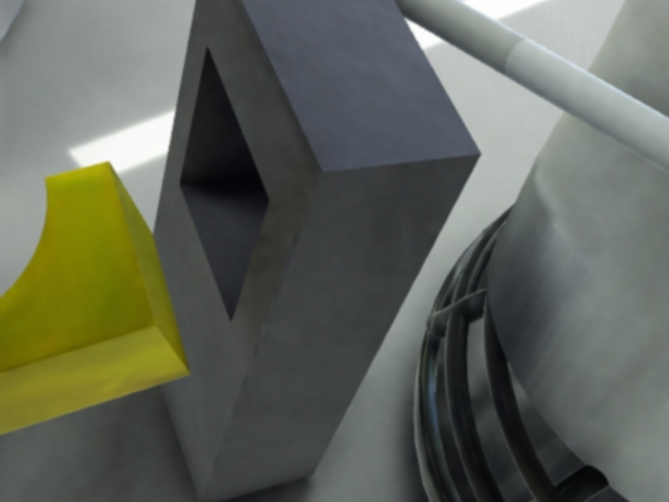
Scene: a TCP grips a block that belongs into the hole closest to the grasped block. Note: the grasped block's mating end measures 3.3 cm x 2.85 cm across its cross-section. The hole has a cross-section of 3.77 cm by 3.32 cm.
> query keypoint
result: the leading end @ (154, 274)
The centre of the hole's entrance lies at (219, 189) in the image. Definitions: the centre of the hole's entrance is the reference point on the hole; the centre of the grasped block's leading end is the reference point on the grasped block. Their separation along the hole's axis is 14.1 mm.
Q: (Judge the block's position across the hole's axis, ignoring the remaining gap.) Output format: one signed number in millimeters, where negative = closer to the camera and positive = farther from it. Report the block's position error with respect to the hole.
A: -1.7
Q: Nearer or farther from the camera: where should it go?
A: farther
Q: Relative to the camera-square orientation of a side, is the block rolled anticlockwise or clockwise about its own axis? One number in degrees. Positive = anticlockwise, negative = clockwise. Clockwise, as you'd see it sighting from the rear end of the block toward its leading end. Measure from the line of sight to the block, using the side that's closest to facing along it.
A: +22
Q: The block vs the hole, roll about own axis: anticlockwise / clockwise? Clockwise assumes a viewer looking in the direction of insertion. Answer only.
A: clockwise
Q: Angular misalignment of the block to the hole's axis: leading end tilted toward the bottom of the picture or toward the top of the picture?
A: up
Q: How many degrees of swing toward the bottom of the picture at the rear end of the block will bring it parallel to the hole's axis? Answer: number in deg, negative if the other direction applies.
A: -8
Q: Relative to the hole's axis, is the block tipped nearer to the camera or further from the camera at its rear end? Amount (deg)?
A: further, 20°
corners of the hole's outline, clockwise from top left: (206, 46), (271, 193), (231, 323), (178, 186)
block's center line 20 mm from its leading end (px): (33, 309)
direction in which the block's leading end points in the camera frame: [0.94, -0.29, 0.20]
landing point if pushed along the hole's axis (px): (234, 261)
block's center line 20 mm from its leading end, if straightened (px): (28, 294)
